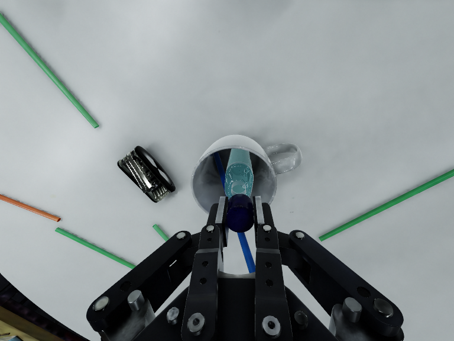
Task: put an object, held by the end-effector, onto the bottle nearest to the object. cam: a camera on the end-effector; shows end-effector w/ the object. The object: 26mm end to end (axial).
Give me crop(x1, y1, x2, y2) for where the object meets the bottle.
crop(190, 150, 290, 250)
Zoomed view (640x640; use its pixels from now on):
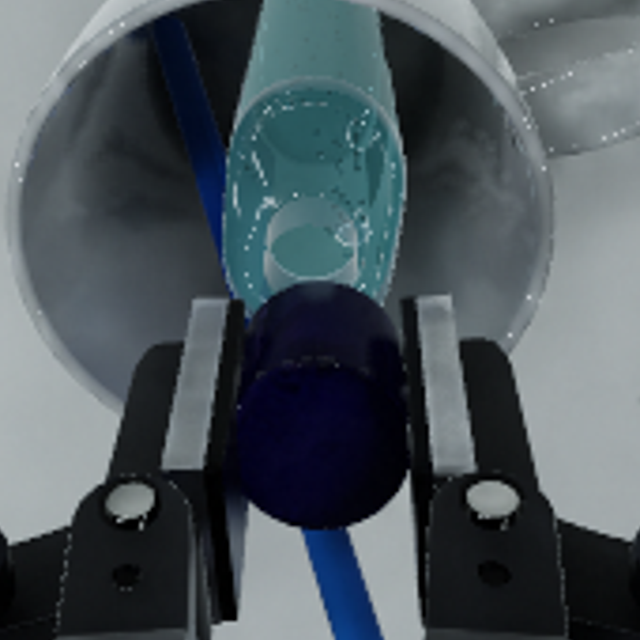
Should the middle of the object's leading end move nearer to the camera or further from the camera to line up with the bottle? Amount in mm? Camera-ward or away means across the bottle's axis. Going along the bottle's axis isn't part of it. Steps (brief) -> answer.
Leading end at (321, 353), bottle at (313, 239)
Gap along the axis ≈ 34.2 mm
Pushed straight on, it lands at (323, 242)
Its miss has a component of 2.5 px further from the camera
Scale that way ≈ 5.33 px/mm
Offset = 2.5 / 5.33 = 0.5 mm
Answer: Nearer, 0.5 mm
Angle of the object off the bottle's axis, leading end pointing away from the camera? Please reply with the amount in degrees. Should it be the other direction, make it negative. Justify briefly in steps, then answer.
If it were straight, the object would be seen about 32° from end-on
It's seen about 26° from end-on
Its tail end leans 32 - 26 = 6° nearer to the camera, so its leading end points further from the camera
Answer: +6
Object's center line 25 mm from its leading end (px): (317, 444)
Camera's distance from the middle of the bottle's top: 20.4 cm
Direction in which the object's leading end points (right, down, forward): [0.09, -0.27, 0.96]
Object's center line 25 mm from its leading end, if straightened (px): (318, 464)
